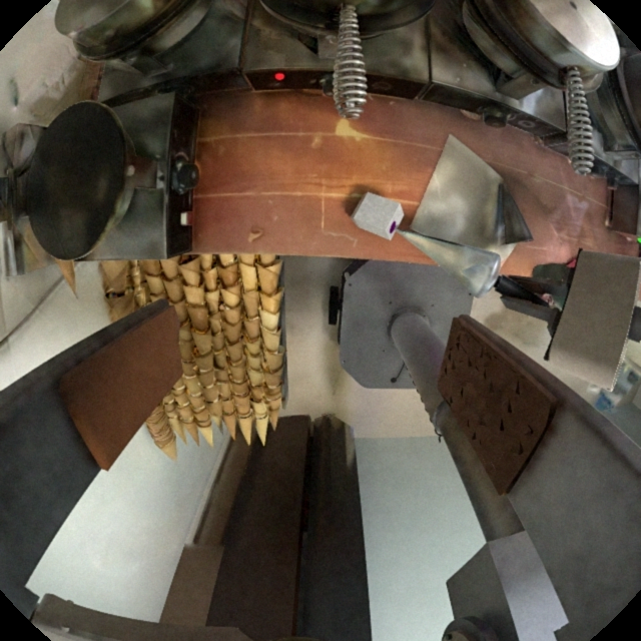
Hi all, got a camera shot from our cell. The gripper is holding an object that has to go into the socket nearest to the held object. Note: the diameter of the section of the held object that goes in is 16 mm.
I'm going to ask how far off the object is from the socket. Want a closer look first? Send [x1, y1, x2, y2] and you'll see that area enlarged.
[340, 160, 450, 270]
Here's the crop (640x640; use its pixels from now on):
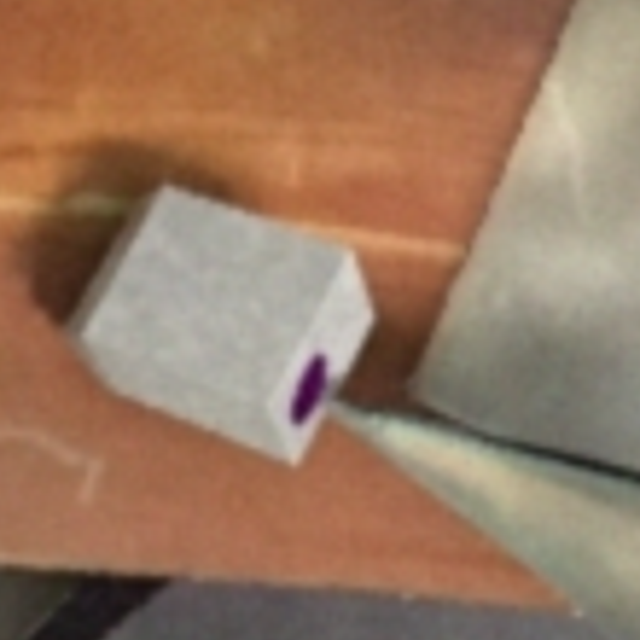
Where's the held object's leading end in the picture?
(324, 402)
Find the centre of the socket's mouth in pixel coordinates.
(309, 390)
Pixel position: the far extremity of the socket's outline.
(320, 394)
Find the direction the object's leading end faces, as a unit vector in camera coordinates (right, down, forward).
[-0.82, -0.48, 0.32]
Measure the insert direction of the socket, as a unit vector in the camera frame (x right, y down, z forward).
[-0.79, -0.47, 0.41]
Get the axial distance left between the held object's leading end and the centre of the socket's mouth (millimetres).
4.1
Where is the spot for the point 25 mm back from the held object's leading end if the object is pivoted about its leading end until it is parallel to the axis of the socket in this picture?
(417, 441)
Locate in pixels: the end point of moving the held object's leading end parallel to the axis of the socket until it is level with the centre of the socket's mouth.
(309, 396)
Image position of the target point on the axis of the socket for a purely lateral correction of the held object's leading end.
(324, 396)
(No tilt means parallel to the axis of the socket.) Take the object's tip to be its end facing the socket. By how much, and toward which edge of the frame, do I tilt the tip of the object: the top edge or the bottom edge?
2° toward the bottom edge
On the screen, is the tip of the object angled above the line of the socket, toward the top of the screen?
Yes
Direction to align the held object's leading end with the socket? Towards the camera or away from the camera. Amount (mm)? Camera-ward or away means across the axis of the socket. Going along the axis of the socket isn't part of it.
Unclear from this view: probably between 14.0 mm towards and 4.0 mm away. A closer look or another angle would help.
